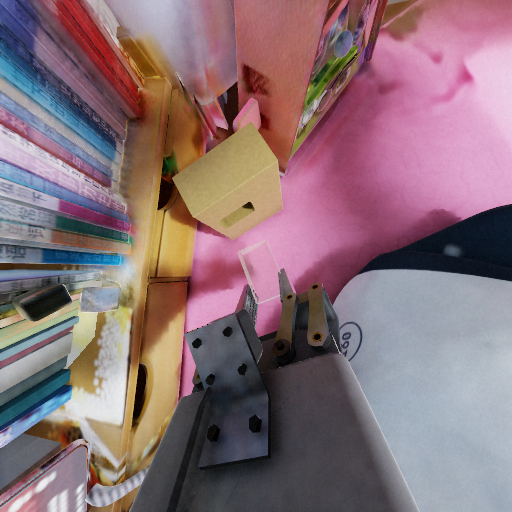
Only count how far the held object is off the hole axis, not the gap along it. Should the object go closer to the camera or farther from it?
Closer

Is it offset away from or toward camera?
Away

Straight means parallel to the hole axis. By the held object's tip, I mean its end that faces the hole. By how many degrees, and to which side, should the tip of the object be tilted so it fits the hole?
8.2° to the left

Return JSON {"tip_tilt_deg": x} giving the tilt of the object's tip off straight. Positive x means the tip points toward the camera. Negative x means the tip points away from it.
{"tip_tilt_deg": -6.0}

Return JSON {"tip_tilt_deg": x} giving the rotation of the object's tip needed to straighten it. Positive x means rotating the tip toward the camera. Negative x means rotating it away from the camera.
{"tip_tilt_deg": 6.0}

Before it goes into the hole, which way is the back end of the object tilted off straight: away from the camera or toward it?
The back end is tilted 6.0° toward the camera.

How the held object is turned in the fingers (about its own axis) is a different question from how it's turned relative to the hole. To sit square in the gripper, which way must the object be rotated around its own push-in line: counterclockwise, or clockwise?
It must be rotated counterclockwise, by 8.4 degrees.

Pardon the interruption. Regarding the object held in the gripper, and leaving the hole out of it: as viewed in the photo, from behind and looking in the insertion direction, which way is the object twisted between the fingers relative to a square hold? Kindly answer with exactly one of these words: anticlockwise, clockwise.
clockwise
